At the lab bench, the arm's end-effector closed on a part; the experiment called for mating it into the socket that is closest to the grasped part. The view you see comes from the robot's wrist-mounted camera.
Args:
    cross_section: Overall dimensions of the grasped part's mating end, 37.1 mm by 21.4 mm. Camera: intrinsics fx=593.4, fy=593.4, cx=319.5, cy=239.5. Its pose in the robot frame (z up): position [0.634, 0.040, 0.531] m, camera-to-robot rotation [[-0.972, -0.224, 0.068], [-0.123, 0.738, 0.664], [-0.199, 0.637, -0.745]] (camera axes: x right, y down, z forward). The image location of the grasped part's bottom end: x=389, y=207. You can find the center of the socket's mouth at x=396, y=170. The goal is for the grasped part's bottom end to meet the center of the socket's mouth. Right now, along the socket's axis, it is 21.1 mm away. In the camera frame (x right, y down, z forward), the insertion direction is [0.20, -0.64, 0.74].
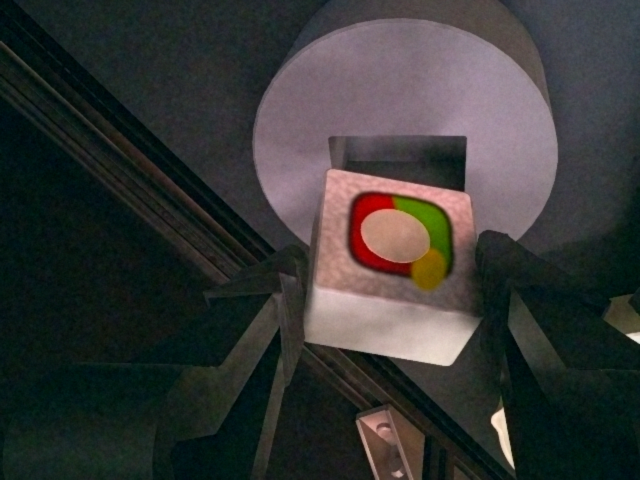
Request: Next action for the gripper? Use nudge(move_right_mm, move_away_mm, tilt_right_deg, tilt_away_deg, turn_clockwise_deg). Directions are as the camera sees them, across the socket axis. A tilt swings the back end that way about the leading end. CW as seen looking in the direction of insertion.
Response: nudge(0.2, 2.3, -6, -8, -17)

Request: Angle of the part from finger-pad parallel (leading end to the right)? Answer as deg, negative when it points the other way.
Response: 0

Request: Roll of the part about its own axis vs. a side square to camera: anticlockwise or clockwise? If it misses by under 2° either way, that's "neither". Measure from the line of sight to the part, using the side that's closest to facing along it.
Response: clockwise

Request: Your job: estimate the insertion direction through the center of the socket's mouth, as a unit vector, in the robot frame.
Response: [0.00, 0.00, -1.00]

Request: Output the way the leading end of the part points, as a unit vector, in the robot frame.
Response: [0.12, -0.14, -0.98]

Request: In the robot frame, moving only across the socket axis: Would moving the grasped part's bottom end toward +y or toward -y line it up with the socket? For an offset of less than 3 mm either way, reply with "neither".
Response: neither

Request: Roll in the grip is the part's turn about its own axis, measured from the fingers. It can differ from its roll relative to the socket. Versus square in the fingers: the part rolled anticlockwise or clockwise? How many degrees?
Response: 14° clockwise

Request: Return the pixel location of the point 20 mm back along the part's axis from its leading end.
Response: x=387, y=268

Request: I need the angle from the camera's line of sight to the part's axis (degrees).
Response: 46

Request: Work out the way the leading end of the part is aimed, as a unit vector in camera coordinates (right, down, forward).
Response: [0.09, -0.75, 0.65]

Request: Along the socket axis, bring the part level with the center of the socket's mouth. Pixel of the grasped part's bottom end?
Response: x=397, y=163

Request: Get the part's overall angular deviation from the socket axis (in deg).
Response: 10
